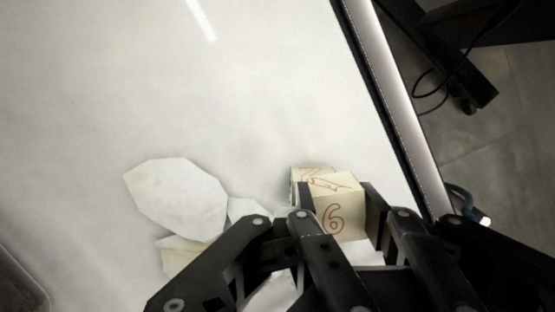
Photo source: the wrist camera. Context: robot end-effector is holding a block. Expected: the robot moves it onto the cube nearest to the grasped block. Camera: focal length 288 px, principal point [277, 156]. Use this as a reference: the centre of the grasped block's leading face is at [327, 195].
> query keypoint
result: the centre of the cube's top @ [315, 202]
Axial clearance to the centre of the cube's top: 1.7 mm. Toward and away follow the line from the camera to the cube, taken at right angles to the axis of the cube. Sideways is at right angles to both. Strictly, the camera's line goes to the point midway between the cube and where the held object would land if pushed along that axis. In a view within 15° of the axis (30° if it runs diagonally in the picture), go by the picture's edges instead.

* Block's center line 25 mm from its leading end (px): [336, 215]
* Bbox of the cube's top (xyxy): [291, 180, 341, 223]
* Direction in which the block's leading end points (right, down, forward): [-0.01, -0.28, 0.96]
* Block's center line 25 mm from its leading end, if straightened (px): [336, 215]
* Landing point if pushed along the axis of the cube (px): [327, 194]
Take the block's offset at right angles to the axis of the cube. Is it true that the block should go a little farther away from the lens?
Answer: Yes
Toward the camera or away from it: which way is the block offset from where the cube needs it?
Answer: Toward
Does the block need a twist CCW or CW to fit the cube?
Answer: It needs a 9° twist CW.
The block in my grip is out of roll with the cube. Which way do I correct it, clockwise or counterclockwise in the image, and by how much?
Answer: Clockwise, by 9°.
